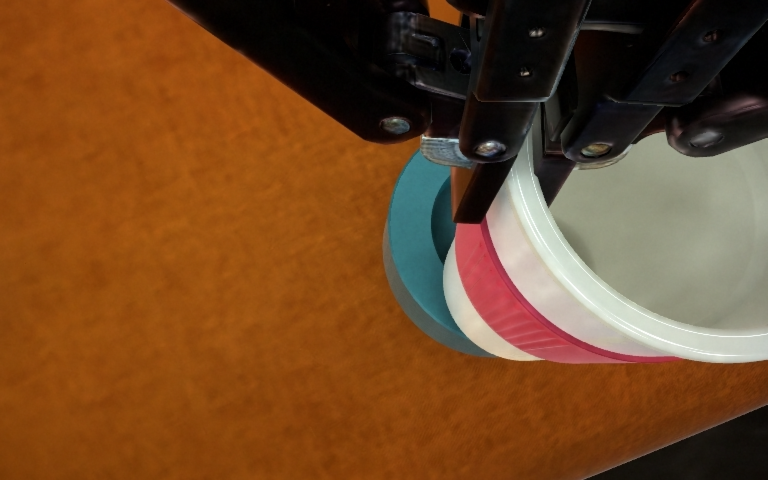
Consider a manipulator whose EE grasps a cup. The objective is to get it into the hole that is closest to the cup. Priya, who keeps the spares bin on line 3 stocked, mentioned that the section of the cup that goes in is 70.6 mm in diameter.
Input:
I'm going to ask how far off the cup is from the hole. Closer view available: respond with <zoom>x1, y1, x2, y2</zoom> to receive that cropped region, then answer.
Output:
<zoom>328, 40, 768, 480</zoom>
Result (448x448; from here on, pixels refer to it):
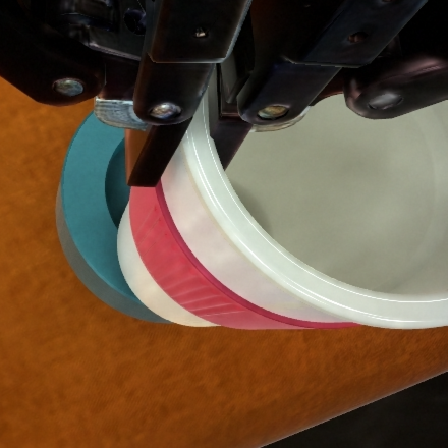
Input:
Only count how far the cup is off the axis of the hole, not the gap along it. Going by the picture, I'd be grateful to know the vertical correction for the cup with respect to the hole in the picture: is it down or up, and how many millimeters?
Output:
Up, 26.5 mm
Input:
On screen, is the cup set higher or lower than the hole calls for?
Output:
lower
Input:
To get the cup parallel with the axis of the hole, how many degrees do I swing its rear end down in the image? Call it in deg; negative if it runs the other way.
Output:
-1
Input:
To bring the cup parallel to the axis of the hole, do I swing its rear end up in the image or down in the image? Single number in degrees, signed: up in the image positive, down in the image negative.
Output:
1
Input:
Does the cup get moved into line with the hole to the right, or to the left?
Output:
left
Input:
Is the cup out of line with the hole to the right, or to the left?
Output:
right
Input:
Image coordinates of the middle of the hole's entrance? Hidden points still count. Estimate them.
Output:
[184, 189]
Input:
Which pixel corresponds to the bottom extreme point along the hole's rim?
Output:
[188, 269]
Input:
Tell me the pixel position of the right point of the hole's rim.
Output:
[263, 190]
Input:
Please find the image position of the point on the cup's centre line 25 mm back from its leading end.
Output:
[211, 235]
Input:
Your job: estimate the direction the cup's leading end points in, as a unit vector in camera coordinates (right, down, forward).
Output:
[-0.06, 0.24, 0.97]
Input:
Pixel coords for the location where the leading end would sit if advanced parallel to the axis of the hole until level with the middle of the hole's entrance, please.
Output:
[193, 248]
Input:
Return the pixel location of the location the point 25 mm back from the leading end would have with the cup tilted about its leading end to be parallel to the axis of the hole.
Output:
[210, 234]
